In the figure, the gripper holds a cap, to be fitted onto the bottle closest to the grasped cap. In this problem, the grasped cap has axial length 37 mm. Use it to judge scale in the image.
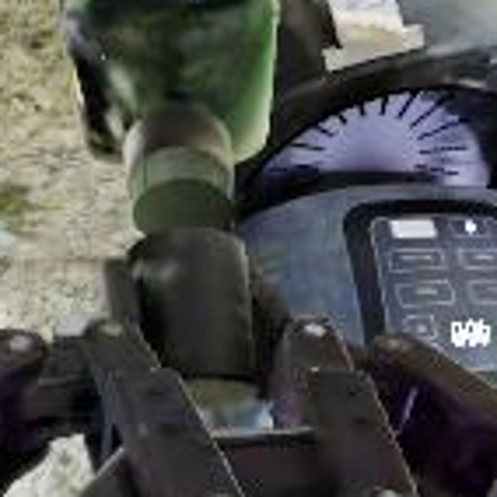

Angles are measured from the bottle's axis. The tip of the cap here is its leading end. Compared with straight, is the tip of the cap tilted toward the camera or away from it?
The tip is tilted 10.8° toward the camera.
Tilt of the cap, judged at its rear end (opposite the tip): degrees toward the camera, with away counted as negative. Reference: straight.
-10.8°
